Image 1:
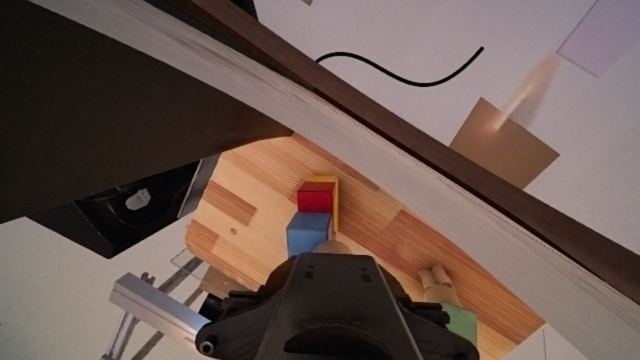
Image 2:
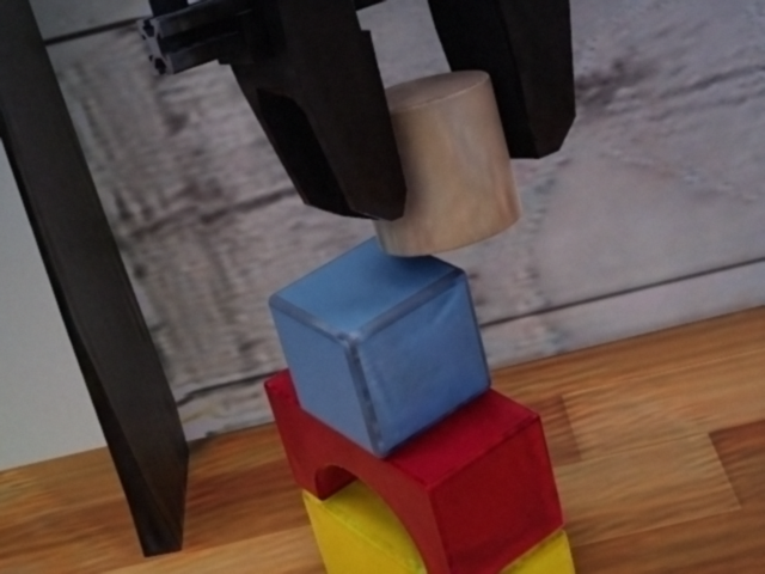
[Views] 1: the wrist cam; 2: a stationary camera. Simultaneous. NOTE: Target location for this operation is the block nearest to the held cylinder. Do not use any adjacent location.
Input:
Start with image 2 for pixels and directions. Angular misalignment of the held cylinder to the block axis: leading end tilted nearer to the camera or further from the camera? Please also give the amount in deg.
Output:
Nearer, 13 deg

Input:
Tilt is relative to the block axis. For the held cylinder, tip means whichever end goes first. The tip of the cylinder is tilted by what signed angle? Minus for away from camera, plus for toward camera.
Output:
+13°

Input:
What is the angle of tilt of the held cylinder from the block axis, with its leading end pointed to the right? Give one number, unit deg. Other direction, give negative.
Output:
+1

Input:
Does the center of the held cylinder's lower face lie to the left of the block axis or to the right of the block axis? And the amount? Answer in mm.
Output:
Right, 19.2 mm

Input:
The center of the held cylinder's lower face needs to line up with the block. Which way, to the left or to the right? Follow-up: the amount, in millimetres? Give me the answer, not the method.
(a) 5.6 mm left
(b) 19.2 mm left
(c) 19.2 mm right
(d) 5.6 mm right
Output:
b

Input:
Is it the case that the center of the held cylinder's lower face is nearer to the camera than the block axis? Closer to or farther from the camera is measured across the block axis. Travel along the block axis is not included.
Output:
No
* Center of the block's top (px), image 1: (307, 247)
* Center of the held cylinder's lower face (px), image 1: (332, 260)
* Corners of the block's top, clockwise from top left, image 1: (285, 227), (327, 229), (328, 266), (287, 263)
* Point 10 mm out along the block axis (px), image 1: (303, 255)
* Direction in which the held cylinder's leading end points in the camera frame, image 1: [0.05, -0.07, 1.00]
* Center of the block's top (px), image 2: (364, 281)
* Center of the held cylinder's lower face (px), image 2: (451, 230)
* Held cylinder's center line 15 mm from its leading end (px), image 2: (432, 159)
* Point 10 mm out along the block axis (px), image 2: (352, 238)
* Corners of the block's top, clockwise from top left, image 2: (263, 295), (380, 228), (468, 267), (346, 341)
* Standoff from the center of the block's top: 4.0 mm
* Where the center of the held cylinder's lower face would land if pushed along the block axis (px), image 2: (455, 248)
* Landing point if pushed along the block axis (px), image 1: (333, 257)

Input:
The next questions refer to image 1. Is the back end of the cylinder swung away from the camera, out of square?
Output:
No

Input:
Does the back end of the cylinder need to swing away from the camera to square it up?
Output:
Yes
